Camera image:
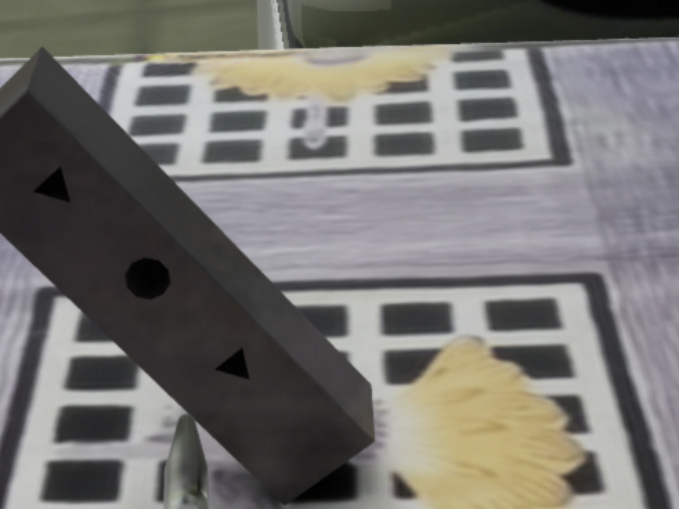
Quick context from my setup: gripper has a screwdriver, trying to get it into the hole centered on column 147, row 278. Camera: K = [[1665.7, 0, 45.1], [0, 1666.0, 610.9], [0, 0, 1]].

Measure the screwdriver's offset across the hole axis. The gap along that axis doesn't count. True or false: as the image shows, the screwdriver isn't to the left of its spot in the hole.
True
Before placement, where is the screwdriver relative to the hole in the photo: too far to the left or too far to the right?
It's too far to the right.
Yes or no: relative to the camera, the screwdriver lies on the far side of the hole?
Yes
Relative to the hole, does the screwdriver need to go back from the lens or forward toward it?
Forward toward the lens, 7.2 mm.
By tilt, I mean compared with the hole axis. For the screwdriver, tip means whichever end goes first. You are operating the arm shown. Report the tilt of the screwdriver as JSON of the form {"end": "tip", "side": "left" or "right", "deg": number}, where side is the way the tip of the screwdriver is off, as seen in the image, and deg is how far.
{"end": "tip", "side": "left", "deg": 2}
